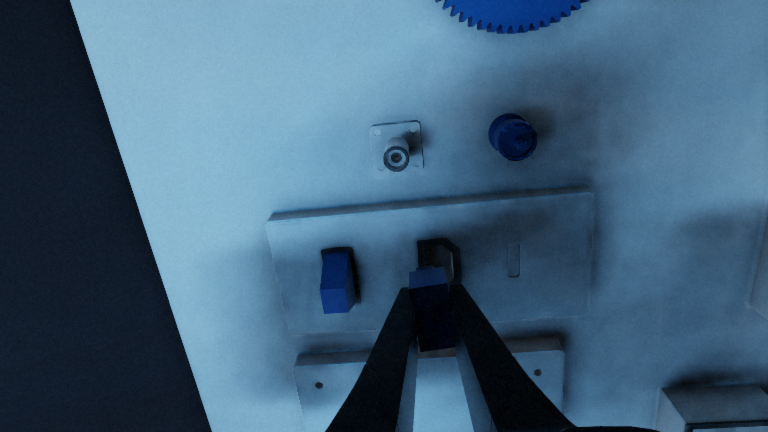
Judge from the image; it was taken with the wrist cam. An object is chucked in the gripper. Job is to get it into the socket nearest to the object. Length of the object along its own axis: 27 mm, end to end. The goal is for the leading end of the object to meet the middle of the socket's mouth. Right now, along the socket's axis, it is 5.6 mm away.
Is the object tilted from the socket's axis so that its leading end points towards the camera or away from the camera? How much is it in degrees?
Away, 10.5°

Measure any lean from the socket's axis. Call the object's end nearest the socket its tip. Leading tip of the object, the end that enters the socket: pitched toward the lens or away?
Away

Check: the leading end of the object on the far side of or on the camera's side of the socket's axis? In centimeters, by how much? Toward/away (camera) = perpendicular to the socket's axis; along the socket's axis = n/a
Far side, 0.48 cm
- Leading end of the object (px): (430, 287)
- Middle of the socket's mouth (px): (439, 267)
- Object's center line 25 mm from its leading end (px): (433, 315)
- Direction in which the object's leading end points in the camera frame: [0.06, -0.19, 0.98]
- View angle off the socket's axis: 28.4°
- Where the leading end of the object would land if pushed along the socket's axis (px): (429, 280)
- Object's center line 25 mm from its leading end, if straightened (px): (434, 329)
